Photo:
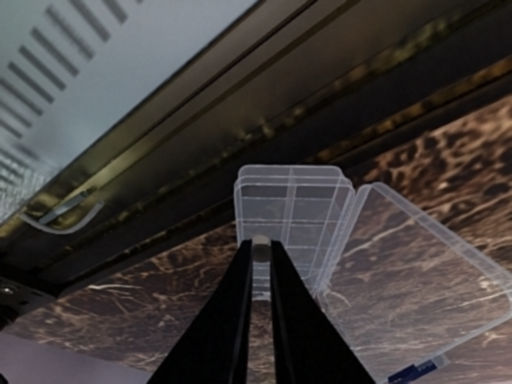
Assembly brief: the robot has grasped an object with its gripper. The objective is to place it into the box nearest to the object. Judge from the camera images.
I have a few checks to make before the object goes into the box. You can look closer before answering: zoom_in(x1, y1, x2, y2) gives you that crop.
zoom_in(200, 180, 300, 280)
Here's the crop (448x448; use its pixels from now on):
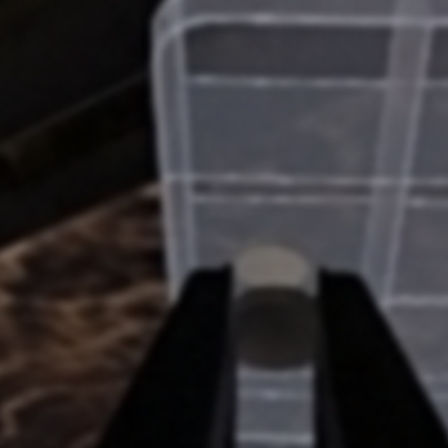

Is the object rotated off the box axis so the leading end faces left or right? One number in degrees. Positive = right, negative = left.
1

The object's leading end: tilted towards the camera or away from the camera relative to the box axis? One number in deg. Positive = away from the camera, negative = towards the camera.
4

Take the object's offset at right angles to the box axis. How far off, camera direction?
8.4 mm too close to the camera.
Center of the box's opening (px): (281, 243)
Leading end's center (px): (275, 311)
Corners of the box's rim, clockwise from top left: (167, 178), (401, 183), (383, 300), (176, 296)
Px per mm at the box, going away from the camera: 4.9
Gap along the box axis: 17.3 mm
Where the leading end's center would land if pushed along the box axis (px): (275, 200)
